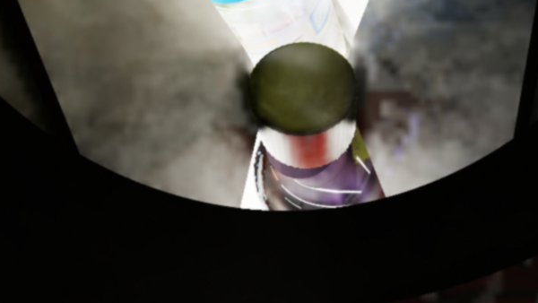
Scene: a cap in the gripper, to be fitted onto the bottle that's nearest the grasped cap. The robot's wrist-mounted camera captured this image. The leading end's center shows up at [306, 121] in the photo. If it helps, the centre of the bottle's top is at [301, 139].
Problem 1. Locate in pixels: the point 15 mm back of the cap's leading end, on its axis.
[303, 93]
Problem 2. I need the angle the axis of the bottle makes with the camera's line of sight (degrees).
22
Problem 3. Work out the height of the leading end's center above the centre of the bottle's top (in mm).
6.7
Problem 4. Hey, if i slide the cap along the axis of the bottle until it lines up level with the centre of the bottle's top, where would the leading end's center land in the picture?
[312, 128]
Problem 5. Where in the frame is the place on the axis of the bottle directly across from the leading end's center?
[295, 133]
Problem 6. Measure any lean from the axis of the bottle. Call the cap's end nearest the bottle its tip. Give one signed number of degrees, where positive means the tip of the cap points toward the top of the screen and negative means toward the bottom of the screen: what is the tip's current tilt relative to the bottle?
-8
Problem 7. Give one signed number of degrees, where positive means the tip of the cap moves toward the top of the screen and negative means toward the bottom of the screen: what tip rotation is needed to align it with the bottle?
8
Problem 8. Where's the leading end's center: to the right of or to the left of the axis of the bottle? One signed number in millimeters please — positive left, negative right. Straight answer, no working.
-3.4
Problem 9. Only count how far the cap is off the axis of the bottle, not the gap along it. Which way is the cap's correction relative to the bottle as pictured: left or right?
Left
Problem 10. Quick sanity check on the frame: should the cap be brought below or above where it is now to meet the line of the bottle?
Below
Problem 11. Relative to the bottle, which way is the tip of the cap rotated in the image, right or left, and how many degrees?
Left, 12 degrees
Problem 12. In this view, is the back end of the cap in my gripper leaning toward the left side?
No
